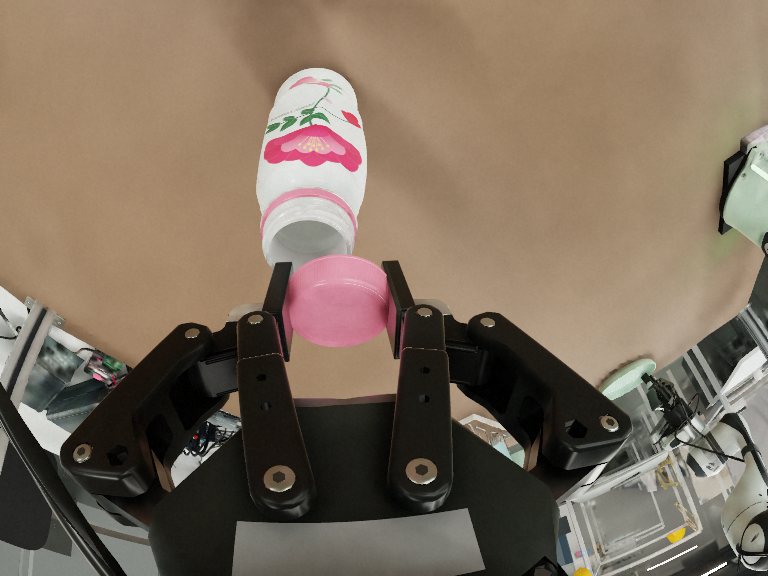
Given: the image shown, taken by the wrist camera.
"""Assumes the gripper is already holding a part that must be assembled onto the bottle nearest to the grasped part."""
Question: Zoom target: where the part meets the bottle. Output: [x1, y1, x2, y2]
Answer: [210, 170, 430, 390]
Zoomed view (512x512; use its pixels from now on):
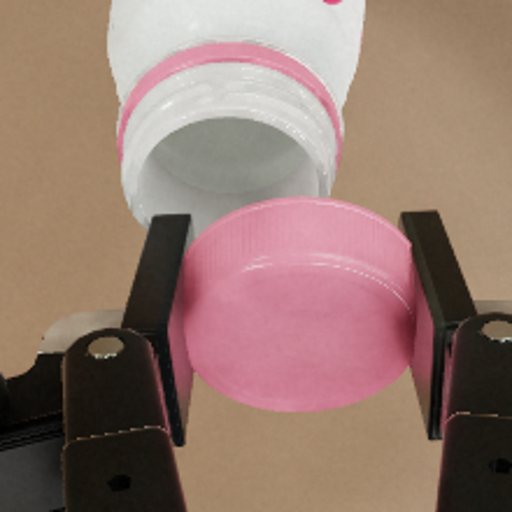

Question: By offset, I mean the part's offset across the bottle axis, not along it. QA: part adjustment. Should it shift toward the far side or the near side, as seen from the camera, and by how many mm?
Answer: Near side, 10.8 mm

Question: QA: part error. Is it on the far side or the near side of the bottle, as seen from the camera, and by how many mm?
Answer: Far side, 10.8 mm

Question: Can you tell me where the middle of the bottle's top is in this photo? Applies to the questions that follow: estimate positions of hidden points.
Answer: (228, 192)

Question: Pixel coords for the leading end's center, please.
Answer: (299, 289)

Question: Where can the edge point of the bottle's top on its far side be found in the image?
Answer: (232, 265)

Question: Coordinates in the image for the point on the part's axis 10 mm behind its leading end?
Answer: (301, 335)

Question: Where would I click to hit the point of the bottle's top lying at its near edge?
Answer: (224, 106)

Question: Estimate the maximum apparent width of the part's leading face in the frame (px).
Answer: 244

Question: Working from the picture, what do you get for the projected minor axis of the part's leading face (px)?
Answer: 170

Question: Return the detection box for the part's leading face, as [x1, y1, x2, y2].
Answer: [177, 196, 421, 366]

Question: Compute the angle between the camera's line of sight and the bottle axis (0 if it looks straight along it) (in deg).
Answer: 40

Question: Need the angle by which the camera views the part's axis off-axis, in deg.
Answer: 47

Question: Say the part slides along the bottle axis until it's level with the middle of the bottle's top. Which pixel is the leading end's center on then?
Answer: (296, 236)
